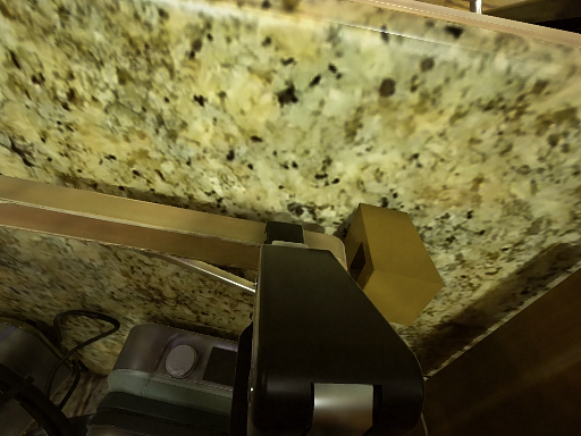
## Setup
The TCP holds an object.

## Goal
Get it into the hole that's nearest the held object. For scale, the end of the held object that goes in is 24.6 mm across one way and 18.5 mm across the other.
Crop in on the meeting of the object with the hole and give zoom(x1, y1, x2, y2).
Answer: zoom(200, 170, 390, 360)
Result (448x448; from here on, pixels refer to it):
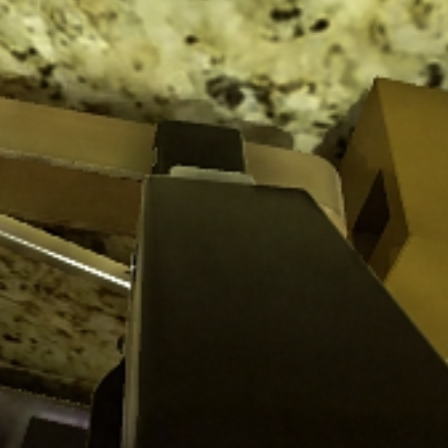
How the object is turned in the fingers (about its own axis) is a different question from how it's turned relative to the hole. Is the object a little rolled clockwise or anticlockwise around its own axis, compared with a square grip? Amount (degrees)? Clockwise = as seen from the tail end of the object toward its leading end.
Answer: 1° clockwise
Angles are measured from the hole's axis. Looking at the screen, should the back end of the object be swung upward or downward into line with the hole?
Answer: upward
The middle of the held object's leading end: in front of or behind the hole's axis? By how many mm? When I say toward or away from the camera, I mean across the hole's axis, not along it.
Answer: Can't tell exactly from this view: somewhere between 9.0 mm in front and 2.0 mm behind. A closer look or another angle would help.
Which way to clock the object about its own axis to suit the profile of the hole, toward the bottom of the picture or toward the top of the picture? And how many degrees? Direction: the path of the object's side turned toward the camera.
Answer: 3° up
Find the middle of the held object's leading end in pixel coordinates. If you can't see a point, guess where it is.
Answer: (341, 216)
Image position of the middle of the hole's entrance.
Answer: (369, 224)
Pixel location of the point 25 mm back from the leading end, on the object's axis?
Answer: (249, 200)
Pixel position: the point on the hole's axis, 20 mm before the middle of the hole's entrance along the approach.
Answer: (297, 209)
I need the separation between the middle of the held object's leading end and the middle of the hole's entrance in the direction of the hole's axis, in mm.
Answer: 8.7
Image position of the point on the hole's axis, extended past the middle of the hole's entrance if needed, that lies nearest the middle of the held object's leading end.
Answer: (338, 217)
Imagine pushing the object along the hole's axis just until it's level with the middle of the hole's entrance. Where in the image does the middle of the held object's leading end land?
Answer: (373, 223)
